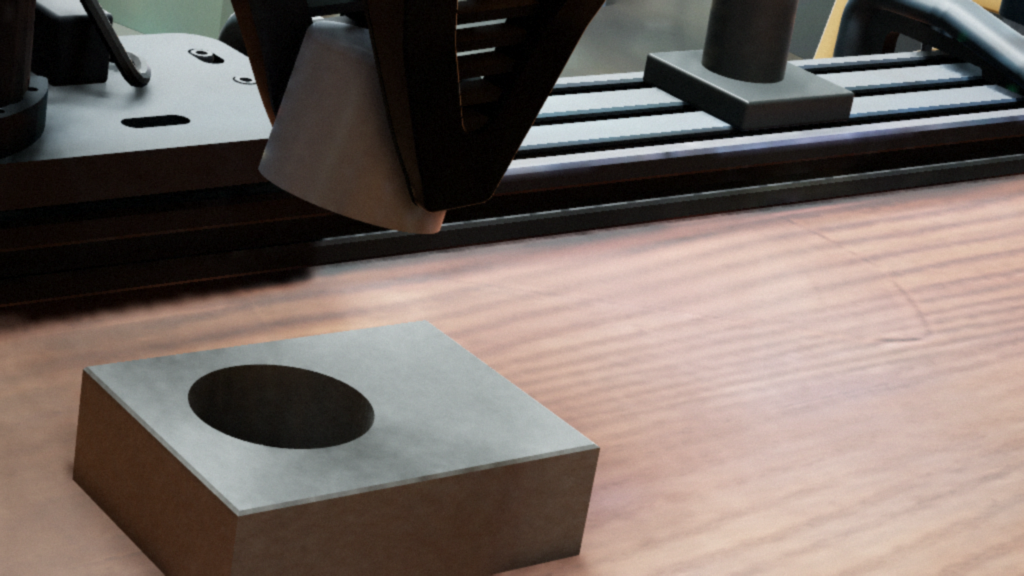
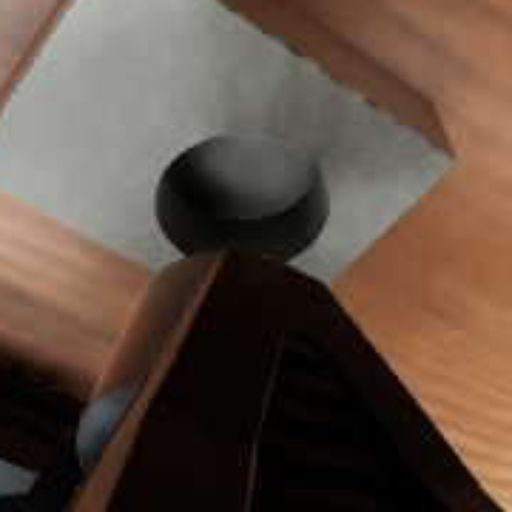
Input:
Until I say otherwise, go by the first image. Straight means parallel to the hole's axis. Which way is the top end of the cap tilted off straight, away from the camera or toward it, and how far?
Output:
Away from the camera, 9 degrees
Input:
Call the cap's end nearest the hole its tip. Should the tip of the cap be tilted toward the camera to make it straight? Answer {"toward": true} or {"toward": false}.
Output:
{"toward": false}
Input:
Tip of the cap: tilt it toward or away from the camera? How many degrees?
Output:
Away, 9°
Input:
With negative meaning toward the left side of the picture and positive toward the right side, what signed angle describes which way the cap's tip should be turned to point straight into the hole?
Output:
+11°
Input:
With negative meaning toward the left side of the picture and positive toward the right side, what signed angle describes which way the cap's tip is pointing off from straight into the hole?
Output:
-11°
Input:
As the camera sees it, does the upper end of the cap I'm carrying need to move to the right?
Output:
No
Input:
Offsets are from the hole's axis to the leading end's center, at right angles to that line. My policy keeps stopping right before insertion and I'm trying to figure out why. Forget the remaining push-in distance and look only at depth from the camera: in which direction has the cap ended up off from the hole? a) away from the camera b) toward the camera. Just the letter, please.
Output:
b
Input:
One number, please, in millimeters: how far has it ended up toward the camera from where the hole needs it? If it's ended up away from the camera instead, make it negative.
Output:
+2 mm
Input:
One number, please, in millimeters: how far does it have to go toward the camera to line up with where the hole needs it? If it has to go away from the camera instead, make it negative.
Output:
-2 mm
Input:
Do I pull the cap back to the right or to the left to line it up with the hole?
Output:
left
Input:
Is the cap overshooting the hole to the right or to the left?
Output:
right
